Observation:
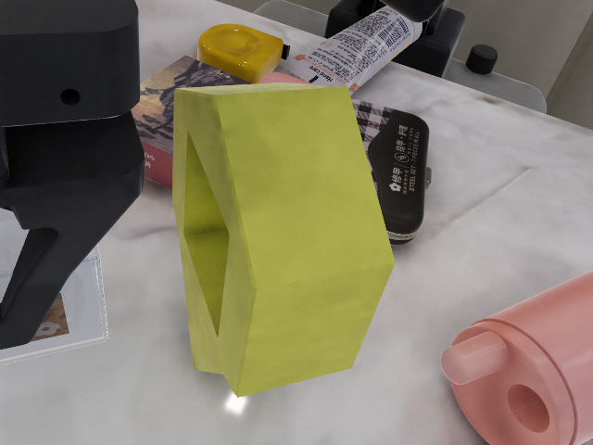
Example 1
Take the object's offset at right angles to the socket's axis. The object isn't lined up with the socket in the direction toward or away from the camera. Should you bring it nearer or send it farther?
Nearer
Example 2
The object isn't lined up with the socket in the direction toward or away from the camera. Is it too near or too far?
Too far
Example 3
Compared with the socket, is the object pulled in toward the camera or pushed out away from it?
Pushed out
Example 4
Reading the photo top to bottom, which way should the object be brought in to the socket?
Toward the bottom
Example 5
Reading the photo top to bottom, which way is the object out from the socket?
Toward the top
